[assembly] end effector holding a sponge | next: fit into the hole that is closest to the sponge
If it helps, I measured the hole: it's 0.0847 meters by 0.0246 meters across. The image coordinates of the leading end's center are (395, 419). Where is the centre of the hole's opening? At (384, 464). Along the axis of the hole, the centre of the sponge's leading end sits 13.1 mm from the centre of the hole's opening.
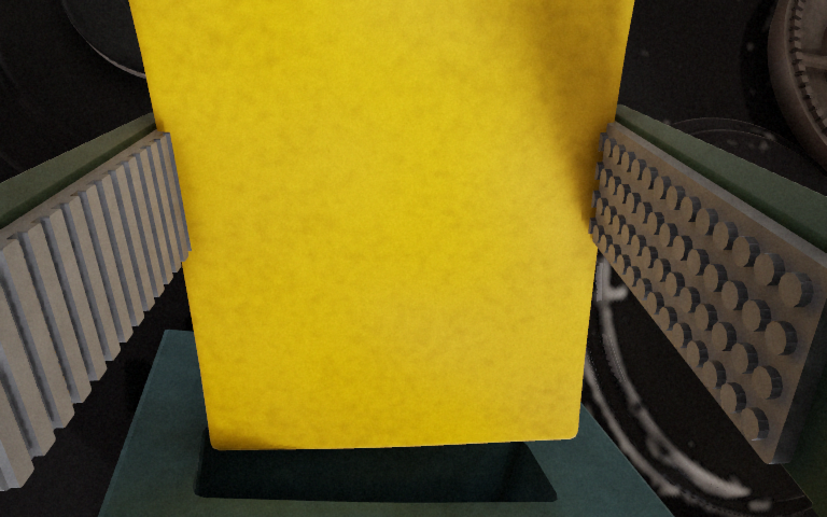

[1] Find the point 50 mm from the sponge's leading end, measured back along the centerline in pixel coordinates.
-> (390, 218)
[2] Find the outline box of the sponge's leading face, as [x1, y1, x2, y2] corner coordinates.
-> [209, 387, 579, 456]
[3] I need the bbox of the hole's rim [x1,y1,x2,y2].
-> [190, 424, 563, 504]
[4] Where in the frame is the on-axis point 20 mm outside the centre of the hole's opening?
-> (401, 393)
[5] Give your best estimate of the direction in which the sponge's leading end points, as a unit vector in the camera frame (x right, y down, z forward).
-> [0.01, 0.90, 0.43]
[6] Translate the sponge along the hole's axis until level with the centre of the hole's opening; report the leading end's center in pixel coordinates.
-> (384, 465)
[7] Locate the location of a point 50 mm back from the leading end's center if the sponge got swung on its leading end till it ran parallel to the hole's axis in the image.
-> (445, 215)
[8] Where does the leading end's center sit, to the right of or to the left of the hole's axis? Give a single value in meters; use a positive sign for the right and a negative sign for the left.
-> 0.000
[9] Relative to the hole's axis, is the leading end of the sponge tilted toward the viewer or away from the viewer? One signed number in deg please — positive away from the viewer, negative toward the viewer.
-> 8
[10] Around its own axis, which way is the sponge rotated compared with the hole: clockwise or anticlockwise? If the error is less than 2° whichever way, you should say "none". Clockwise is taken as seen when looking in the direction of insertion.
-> clockwise
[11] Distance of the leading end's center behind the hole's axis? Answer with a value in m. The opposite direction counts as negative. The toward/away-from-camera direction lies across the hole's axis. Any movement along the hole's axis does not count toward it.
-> 0.000
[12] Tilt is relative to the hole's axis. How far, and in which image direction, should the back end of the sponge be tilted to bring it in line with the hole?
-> 12° to the right
